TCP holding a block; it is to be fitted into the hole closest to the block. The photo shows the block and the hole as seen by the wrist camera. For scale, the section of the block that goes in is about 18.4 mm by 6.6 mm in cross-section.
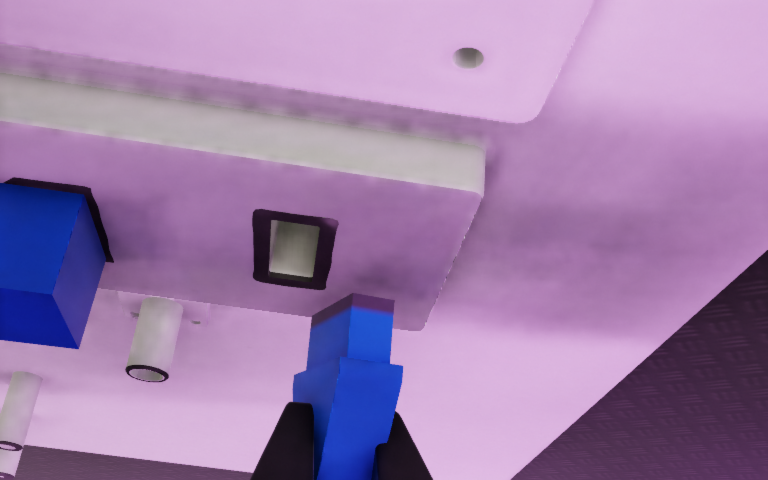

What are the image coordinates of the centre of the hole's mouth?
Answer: (292, 253)
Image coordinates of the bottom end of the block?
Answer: (351, 308)
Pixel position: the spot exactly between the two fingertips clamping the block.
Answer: (346, 415)
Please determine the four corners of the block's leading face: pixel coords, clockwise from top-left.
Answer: (311, 315), (352, 292), (394, 300), (349, 322)
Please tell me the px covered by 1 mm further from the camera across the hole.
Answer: 2.9
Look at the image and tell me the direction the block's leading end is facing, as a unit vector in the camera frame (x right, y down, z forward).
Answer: [0.07, -0.95, 0.31]
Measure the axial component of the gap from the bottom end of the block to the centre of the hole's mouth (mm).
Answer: 8
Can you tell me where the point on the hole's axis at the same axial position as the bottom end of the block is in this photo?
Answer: (285, 300)
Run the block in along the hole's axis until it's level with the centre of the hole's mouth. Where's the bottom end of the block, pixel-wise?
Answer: (356, 261)
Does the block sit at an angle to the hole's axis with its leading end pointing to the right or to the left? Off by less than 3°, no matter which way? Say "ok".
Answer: ok
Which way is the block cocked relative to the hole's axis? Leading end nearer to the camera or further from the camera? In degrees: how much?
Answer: 11° nearer
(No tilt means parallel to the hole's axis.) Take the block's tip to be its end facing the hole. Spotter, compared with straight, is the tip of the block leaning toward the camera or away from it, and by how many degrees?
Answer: Toward the camera, 11°
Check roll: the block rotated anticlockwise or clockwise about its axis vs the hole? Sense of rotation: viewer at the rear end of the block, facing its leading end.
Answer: Clockwise
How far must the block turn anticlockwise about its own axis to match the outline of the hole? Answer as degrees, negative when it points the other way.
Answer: 16
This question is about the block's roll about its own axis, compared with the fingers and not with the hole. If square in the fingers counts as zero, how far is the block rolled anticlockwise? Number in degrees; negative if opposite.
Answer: -14
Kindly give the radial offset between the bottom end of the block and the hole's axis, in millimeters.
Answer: 10
